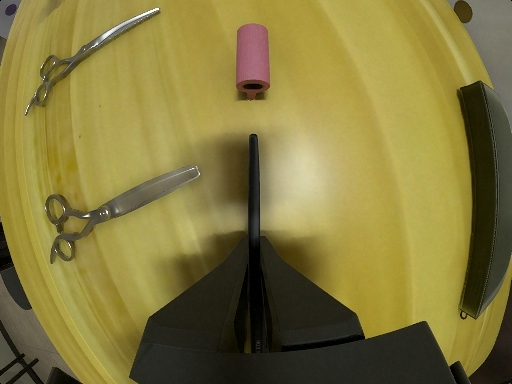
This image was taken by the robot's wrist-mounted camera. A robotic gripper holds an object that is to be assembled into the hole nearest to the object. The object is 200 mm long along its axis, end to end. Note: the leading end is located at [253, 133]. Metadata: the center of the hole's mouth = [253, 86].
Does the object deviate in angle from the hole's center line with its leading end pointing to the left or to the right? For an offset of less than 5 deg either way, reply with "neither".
neither
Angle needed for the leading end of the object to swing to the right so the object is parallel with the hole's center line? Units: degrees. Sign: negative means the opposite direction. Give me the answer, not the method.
-1
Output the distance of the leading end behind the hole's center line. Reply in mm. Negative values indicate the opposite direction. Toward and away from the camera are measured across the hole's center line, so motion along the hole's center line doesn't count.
8.0
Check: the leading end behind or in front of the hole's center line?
Behind
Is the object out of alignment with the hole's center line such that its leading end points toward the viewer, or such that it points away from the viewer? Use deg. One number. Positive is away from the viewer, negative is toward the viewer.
1
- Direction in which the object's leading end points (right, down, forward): [0.00, -1.00, -0.04]
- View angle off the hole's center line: 65 deg
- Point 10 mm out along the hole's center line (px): [253, 104]
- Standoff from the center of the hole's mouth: 24.1 mm
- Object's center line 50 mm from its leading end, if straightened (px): [254, 226]
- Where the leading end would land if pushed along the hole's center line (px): [252, 92]
